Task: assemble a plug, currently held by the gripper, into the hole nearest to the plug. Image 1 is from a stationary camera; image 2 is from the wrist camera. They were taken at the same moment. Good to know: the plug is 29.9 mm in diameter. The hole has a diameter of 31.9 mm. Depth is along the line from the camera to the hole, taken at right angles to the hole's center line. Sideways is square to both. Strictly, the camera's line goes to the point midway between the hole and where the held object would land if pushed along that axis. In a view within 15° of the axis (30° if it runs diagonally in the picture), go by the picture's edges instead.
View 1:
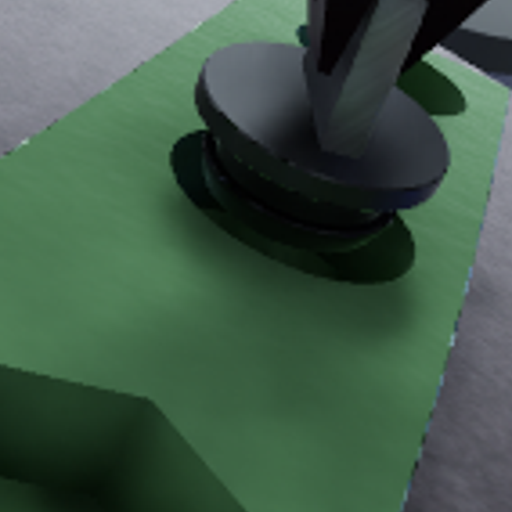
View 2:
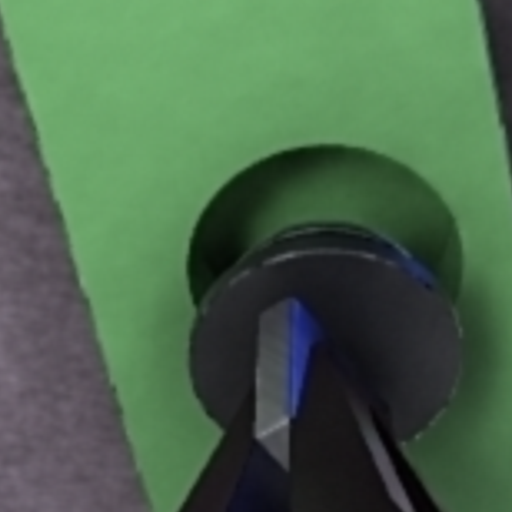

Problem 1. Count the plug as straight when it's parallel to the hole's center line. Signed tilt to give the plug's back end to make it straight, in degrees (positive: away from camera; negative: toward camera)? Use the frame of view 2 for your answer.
-6°
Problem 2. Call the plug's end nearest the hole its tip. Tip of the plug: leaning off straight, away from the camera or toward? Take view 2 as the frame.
Toward
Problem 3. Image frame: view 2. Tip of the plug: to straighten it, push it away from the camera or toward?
Away
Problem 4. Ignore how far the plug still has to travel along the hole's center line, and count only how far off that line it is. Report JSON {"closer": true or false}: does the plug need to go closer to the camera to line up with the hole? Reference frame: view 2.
{"closer": true}
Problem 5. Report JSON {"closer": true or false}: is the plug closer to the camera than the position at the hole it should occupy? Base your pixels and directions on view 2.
{"closer": false}
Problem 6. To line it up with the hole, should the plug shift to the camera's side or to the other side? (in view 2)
the camera's side
